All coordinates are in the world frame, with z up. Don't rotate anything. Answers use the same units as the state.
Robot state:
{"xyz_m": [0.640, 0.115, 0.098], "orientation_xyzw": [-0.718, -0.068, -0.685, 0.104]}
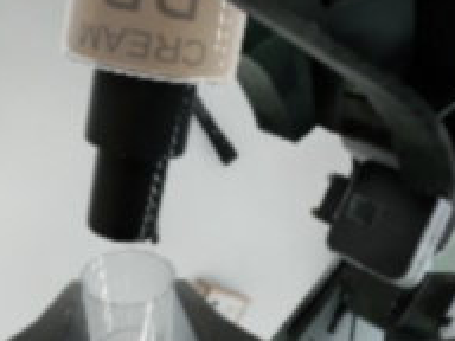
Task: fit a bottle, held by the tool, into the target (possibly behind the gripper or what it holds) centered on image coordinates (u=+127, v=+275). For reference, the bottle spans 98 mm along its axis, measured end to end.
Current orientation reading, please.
[-0.718, -0.068, -0.685, 0.104]
